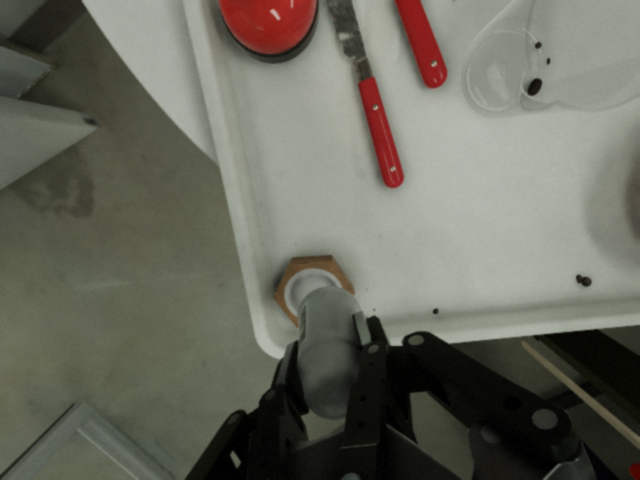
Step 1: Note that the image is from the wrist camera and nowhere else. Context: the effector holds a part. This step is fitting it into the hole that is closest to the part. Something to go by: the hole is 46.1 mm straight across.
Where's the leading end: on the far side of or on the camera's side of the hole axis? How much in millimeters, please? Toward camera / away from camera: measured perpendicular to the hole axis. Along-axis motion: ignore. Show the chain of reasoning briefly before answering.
Leading end at [329, 315], hole at [313, 295]
Gap along the axis ≈ 55.7 mm
Pushed straight in, it lands at [327, 281]
Its miss has a component of 14.9 px towards the camera
Scale that way ≈ 1.0 px/mm
Offset = 14.9 / 1.0 = 14.9 mm
Final answer: 14.9 mm to the camera's side
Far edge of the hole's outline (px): [313, 318]
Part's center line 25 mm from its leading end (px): [330, 336]
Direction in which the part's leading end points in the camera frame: [0.00, -0.26, 0.97]
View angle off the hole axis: 28 deg
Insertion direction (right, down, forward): [0.01, -0.28, 0.96]
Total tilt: 2 deg
